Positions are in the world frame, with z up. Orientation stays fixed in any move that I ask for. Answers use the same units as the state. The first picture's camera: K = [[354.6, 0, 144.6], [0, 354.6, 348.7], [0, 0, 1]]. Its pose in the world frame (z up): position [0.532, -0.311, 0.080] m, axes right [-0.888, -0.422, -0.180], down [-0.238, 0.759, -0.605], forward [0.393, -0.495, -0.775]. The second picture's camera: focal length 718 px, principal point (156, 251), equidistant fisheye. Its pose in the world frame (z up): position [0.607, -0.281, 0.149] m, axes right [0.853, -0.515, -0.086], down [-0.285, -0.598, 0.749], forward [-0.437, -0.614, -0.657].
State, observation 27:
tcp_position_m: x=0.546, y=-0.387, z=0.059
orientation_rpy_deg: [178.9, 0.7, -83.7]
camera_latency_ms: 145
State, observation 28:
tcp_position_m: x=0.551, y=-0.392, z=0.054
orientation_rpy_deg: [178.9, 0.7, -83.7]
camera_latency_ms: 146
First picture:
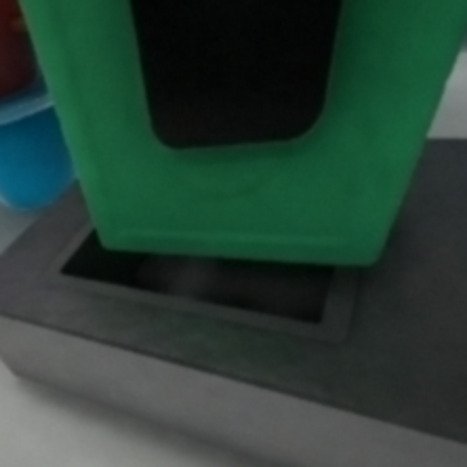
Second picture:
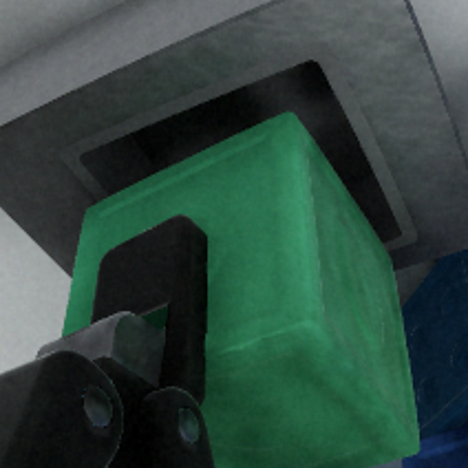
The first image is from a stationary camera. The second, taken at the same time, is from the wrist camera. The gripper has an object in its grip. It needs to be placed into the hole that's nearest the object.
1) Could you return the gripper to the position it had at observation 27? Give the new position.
x=0.546, y=-0.387, z=0.059
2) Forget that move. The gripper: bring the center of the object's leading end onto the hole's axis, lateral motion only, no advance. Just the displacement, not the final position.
x=0.005, y=0.008, z=0.000
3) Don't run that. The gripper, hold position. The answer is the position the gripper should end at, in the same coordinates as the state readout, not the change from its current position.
x=0.551, y=-0.392, z=0.054
